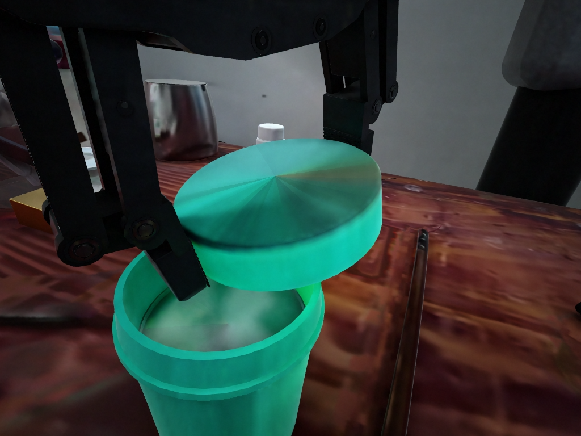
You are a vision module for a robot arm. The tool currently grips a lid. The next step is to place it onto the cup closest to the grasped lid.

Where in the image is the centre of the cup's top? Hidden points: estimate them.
x=224, y=271

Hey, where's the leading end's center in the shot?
x=282, y=215

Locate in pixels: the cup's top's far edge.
x=232, y=222

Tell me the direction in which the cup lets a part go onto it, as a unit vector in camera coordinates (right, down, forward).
[-0.06, 0.88, 0.48]

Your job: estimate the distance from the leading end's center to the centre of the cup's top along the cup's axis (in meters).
0.0105 m

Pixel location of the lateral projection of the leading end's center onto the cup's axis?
x=223, y=242

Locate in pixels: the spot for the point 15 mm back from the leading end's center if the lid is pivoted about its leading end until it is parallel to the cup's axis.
x=285, y=174

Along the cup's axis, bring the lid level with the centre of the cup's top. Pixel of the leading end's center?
x=281, y=240

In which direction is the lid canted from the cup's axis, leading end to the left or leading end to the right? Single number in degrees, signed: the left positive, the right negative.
-13

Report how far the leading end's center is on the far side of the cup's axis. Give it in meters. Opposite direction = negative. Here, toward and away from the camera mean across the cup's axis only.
+0.0167

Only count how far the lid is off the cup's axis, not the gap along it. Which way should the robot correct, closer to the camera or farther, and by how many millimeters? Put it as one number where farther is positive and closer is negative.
-16.7 mm

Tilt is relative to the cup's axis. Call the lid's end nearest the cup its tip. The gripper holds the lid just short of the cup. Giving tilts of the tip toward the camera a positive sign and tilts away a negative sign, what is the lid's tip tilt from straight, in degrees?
-6°

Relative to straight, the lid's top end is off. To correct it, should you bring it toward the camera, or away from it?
away
